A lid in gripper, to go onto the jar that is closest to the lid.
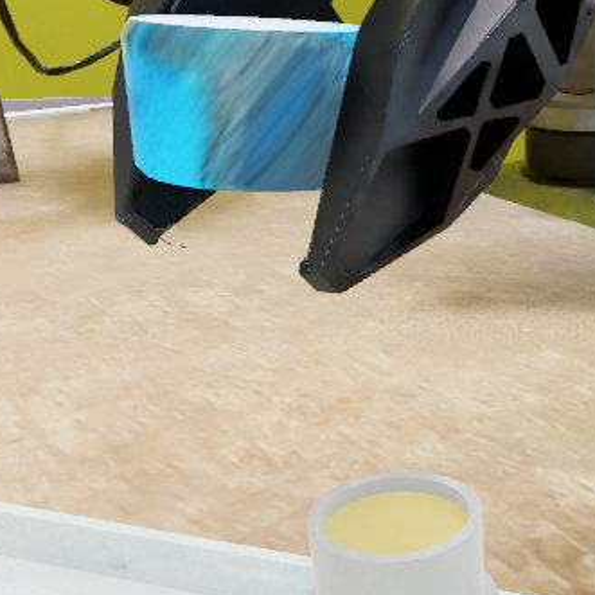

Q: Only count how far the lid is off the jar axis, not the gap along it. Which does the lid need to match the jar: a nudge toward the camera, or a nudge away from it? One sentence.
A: It needs a nudge toward the camera.

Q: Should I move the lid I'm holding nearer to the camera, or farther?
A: I should move it nearer.

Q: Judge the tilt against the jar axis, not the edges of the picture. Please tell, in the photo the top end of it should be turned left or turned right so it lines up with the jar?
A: left

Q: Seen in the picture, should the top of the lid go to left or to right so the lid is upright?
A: left

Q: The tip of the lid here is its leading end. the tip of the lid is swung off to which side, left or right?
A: left

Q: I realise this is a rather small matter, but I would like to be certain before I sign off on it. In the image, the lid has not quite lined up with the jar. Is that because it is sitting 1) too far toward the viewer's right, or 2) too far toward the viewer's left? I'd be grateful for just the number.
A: 2

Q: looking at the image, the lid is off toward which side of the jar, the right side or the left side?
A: the left side

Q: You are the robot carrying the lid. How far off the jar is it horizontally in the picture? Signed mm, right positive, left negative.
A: -13.9 mm
